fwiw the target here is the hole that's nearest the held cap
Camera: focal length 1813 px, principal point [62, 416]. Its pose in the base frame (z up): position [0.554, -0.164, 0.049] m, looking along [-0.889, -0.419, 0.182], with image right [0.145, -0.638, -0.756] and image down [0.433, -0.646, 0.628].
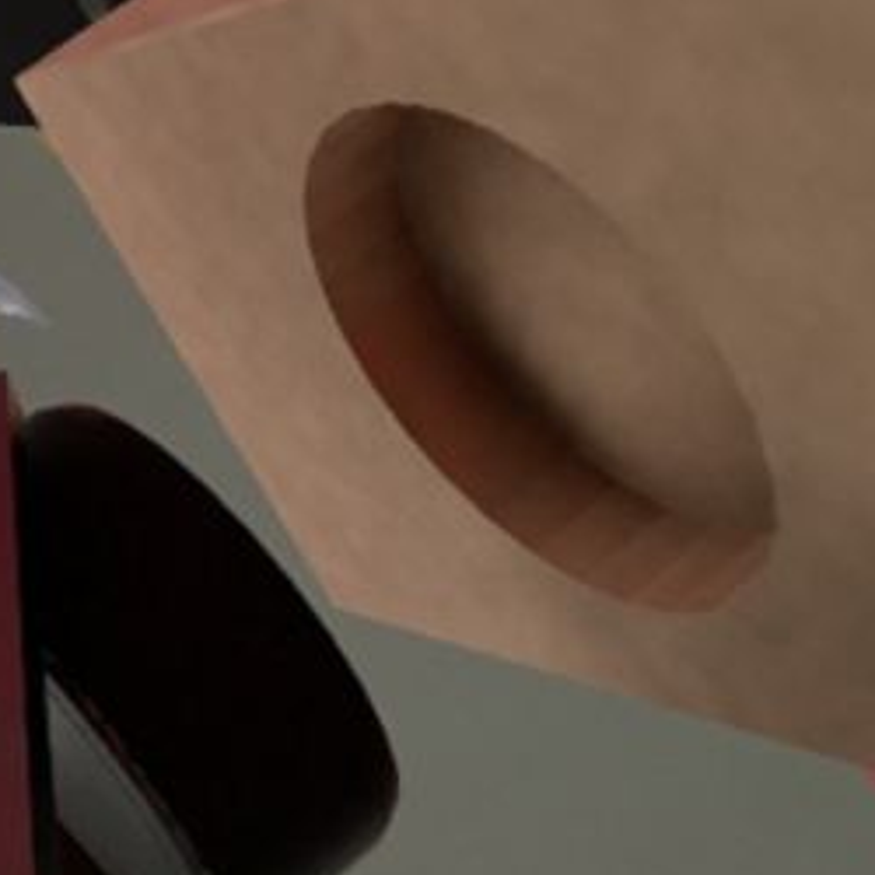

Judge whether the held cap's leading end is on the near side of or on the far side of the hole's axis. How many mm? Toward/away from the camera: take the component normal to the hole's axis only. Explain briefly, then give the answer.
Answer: Leading end at [216, 612], hole at [516, 368]
Gap along the axis ≈ 20.6 mm
Pushed straight in, it lands at [444, 426]
Its miss has a component of 91.8 px to the far side
Scale that way ≈ 7.06 px/mm
Offset = 91.8 / 7.06 = 13.0 mm
Answer: far side, 13.0 mm

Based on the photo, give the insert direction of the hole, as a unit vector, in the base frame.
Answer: [-0.38, -0.23, -0.89]

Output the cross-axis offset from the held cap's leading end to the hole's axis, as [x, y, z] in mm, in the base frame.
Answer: [9.7, 6.4, -5.8]

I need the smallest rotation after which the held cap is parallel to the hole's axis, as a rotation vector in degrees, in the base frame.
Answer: [0, 0, 0]

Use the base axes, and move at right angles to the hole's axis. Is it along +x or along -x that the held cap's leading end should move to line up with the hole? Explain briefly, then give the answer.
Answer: Move toward the bottom of the picture ≈ 0.0 mm, along [0.54, -0.84, -0.02]
Move to the far side ≈ -13.0 mm, along [-0.75, -0.49, 0.45]
x: 0.0 × 0.54 + -13.0 × -0.75 = 9.8 mm
Answer: +x

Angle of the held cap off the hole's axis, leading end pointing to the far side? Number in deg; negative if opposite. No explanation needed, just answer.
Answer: 0

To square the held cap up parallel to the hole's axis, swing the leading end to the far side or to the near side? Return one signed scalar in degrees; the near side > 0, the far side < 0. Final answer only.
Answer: 0
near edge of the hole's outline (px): [651, 257]
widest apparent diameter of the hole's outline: 625 px
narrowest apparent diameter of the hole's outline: 298 px
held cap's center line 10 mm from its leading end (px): [97, 709]
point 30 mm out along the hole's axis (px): [140, 673]
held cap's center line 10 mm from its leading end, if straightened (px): [97, 709]
